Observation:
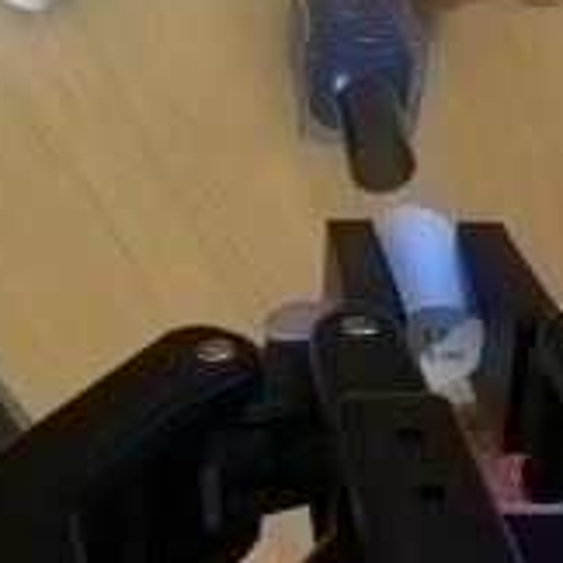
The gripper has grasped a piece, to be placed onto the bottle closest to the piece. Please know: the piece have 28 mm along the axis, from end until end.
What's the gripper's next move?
Swing the piece's rear end 5 degrees further from the camera, pivoting on its leading end. Move the piece 1.7 mm nearer to the camera. Then push it straight on.
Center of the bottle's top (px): [382, 166]
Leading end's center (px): [407, 247]
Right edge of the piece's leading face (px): [455, 235]
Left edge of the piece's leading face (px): [359, 259]
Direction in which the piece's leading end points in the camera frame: [-0.01, -0.50, 0.87]
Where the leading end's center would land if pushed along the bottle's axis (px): [386, 173]
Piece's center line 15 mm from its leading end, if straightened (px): [423, 304]
